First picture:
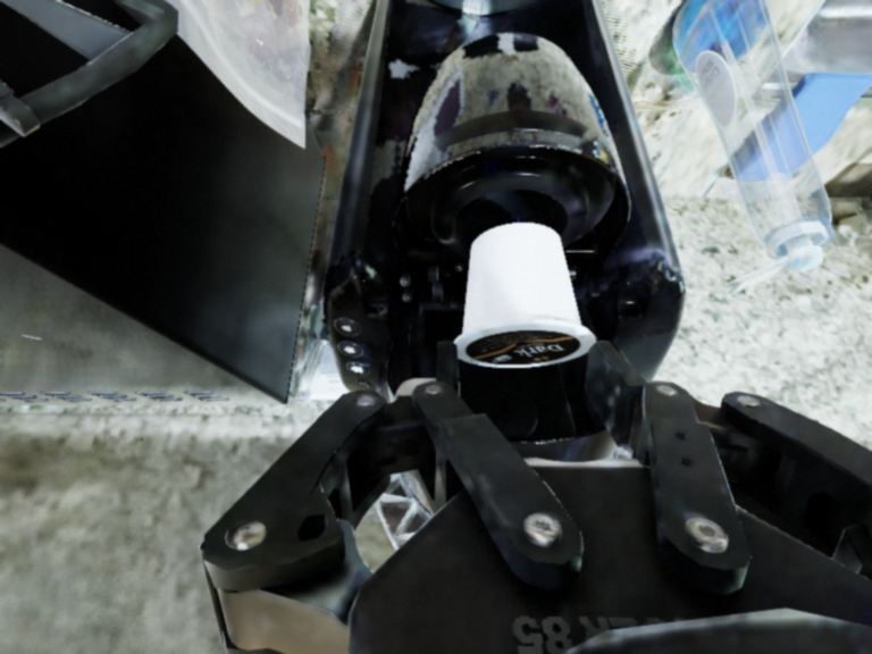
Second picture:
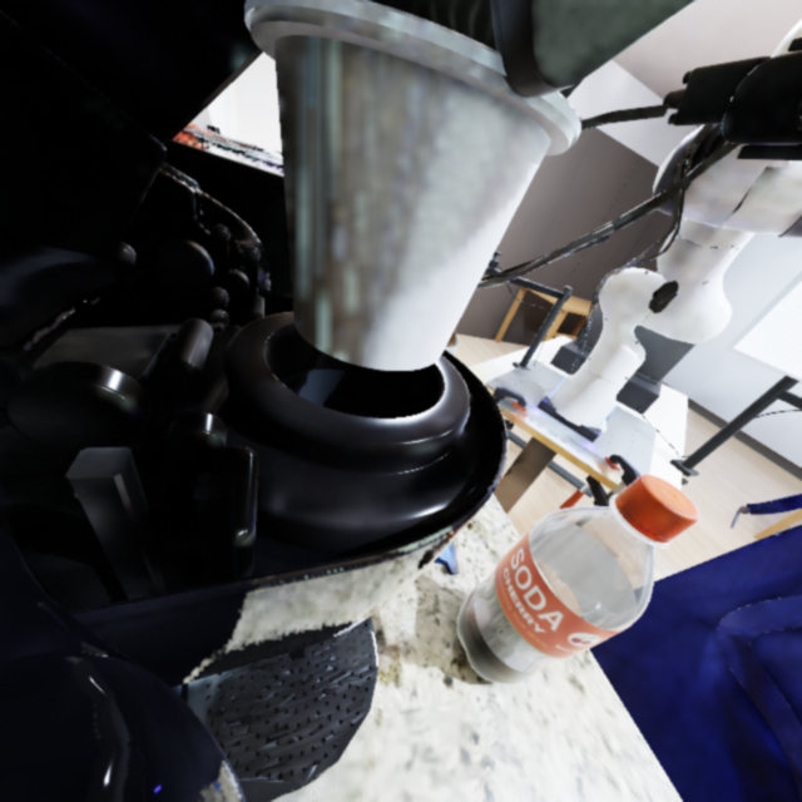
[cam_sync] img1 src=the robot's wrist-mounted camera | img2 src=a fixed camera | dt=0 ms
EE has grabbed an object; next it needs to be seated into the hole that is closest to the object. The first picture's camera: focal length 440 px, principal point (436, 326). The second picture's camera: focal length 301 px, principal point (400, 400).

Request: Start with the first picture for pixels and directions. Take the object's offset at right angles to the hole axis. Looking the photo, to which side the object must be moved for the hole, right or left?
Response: Left

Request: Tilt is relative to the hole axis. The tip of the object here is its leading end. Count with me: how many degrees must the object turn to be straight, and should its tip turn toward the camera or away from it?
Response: 3 degrees, away from the camera.

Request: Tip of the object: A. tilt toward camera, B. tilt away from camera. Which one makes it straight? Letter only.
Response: B

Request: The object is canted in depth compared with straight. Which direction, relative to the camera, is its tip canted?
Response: Toward the camera
